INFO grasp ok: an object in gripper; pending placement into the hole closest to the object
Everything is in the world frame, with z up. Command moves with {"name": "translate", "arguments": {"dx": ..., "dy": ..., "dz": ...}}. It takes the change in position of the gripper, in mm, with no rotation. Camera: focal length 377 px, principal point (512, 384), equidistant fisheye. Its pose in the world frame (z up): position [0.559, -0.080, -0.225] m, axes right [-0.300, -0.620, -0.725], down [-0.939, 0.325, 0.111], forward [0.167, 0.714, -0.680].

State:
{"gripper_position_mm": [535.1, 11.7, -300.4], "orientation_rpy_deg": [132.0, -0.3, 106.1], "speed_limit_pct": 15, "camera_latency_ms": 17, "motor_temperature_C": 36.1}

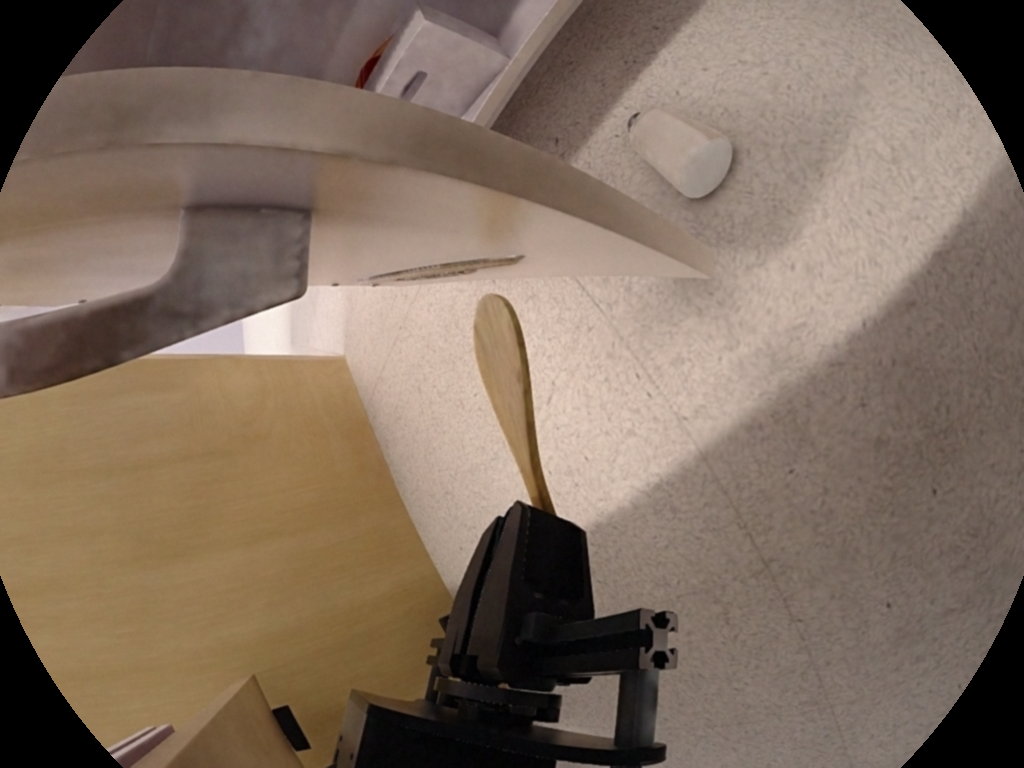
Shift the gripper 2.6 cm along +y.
{"name": "translate", "arguments": {"dx": 0.0, "dy": 26.0, "dz": 0.0}}
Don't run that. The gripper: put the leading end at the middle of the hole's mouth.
{"name": "translate", "arguments": {"dx": 147.8, "dy": -8.5, "dz": 14.5}}
